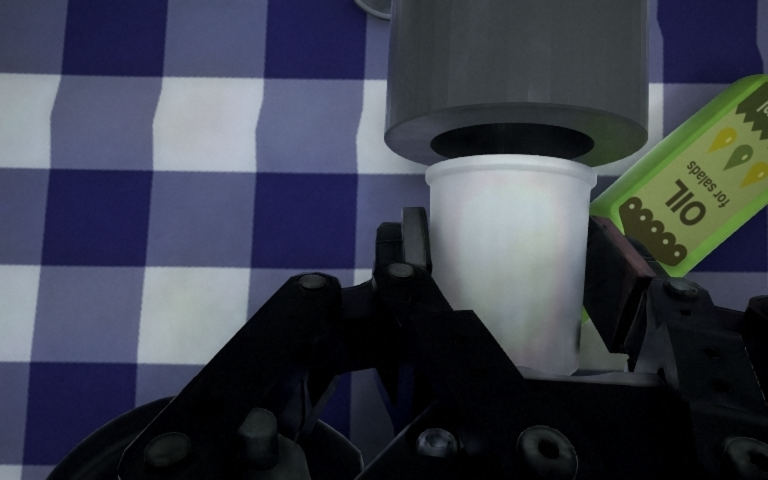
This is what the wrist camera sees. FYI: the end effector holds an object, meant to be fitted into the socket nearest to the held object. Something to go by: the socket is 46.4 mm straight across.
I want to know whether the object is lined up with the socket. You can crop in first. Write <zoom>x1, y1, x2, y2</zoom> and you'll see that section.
<zoom>320, 70, 660, 410</zoom>
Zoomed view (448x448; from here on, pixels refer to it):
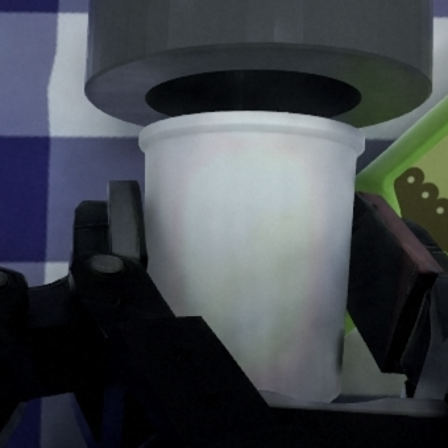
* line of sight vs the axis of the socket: 75°
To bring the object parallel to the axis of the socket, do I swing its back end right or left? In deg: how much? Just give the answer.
0°
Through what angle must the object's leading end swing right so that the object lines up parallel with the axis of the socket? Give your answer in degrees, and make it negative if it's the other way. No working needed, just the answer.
0
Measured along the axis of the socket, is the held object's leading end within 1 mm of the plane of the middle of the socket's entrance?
no
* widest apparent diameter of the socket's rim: 217 px
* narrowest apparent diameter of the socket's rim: 57 px
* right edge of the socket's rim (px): (360, 101)
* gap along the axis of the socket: 10.1 mm
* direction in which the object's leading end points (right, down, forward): [0.06, -0.99, 0.11]
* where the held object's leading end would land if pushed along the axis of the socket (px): (250, 91)
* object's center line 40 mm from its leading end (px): (241, 331)
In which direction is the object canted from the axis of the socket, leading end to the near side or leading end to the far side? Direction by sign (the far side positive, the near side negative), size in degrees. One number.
0
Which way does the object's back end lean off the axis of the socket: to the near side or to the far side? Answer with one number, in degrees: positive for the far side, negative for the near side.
0
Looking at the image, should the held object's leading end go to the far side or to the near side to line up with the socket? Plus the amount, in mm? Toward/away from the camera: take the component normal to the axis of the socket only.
far side, 7.9 mm
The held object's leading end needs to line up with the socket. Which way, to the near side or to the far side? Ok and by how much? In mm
far side, 7.9 mm
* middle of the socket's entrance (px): (250, 101)
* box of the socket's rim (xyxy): [144, 69, 361, 126]
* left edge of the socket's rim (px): (145, 101)
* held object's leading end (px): (248, 138)
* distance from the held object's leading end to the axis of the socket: 7.9 mm
